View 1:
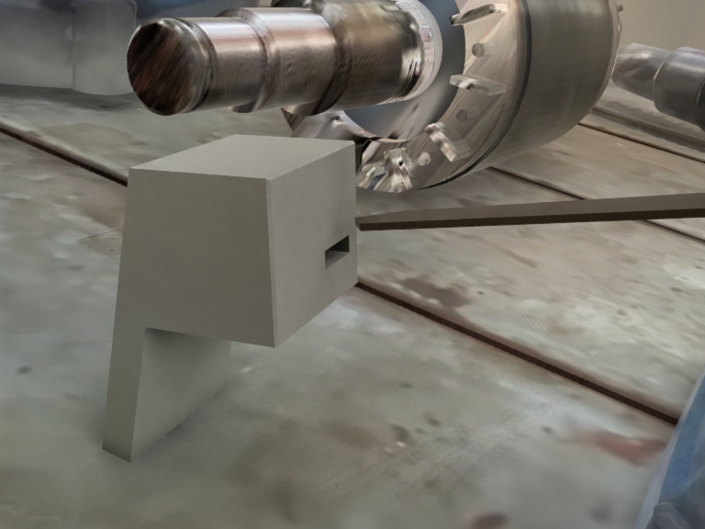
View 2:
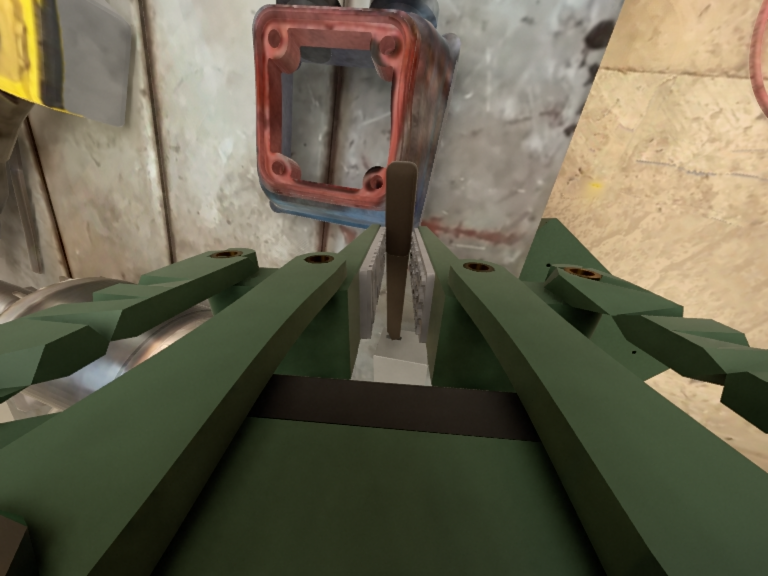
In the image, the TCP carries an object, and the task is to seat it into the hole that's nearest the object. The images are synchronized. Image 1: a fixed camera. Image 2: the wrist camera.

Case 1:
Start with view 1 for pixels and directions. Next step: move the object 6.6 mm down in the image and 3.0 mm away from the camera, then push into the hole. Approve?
Not yet. Swing the object's rear end 7° down in the image and 5° away from the camera, pivoting on its leading end. Then make that move, and push it straight in.
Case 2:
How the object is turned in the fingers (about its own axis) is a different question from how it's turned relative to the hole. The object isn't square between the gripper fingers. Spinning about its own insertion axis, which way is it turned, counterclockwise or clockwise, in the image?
clockwise
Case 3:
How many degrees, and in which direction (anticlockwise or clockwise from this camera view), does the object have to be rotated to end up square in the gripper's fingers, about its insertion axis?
9°, anticlockwise
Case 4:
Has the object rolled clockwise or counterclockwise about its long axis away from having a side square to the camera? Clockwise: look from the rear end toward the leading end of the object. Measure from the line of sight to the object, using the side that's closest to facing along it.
counterclockwise
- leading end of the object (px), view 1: (353, 222)
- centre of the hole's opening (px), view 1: (337, 251)
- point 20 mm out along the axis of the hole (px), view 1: (426, 261)
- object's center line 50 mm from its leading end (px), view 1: (596, 209)
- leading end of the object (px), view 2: (393, 339)
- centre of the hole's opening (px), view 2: (393, 337)
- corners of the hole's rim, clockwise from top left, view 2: (386, 334), (401, 337), (401, 340), (385, 338)
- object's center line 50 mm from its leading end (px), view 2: (395, 289)
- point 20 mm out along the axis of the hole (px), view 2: (394, 317)
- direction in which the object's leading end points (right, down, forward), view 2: [-0.01, 0.78, 0.63]
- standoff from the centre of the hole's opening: 4.2 mm
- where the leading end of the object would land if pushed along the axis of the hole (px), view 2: (392, 343)
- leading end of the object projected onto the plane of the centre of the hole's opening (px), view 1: (335, 220)
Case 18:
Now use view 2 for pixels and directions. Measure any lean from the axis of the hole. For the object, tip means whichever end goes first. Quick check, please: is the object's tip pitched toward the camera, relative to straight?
No
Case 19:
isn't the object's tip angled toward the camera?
no
